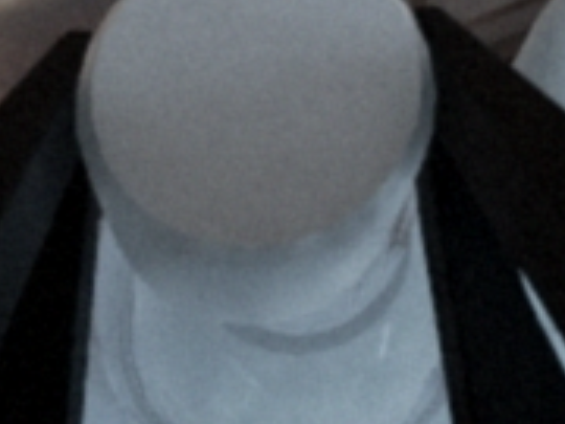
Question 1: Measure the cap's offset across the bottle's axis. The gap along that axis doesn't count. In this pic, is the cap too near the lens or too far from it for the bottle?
Too near

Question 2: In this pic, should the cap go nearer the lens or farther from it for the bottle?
Farther

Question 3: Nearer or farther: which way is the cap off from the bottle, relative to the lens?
Nearer

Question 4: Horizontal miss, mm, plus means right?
-7.0 mm

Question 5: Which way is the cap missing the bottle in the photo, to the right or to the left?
It's missing it to the left.

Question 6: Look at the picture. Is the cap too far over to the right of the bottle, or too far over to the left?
left
